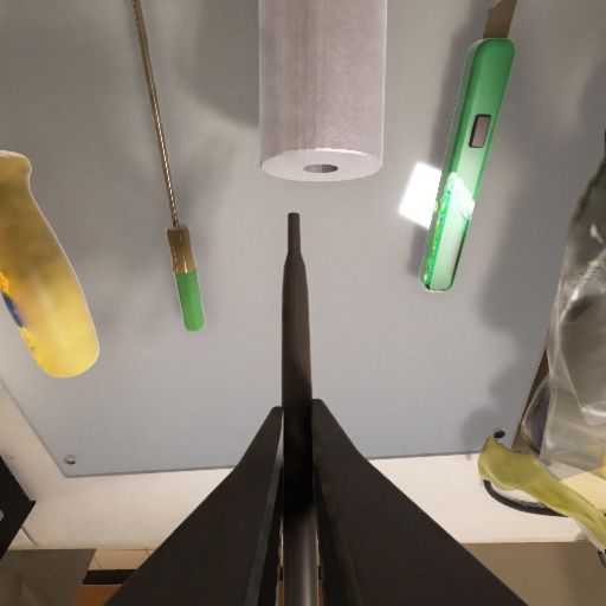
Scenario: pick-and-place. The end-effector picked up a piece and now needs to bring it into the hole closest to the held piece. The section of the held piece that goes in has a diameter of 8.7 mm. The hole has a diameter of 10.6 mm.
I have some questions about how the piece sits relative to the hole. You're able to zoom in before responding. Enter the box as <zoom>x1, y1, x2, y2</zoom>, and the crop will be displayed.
<zoom>200, 120, 410, 330</zoom>
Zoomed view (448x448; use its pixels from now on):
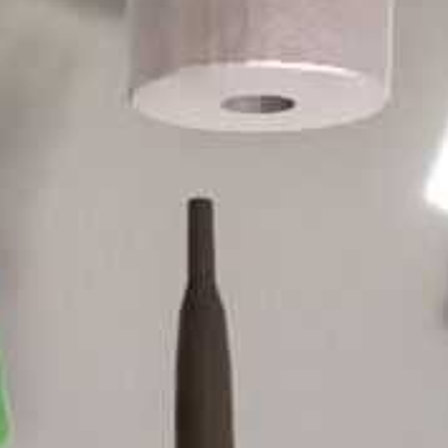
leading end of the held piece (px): (200,203)
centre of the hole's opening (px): (258,104)
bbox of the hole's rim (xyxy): [220, 95, 295, 113]
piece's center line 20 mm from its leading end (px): (202,327)
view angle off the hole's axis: 76°
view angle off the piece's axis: 64°
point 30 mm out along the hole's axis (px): (255,316)
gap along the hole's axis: 13 mm
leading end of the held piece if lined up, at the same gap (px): (257,196)
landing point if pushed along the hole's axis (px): (200,117)
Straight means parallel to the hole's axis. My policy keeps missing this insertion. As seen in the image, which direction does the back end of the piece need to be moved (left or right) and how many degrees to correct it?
Left, 2 degrees
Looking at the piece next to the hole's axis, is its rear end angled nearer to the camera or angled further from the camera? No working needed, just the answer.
nearer
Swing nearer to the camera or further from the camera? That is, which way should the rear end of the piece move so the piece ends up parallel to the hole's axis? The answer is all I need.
further
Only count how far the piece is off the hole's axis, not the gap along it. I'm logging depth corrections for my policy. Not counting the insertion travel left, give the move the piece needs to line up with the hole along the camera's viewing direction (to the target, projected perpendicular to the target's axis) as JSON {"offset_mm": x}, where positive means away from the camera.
{"offset_mm": -8}
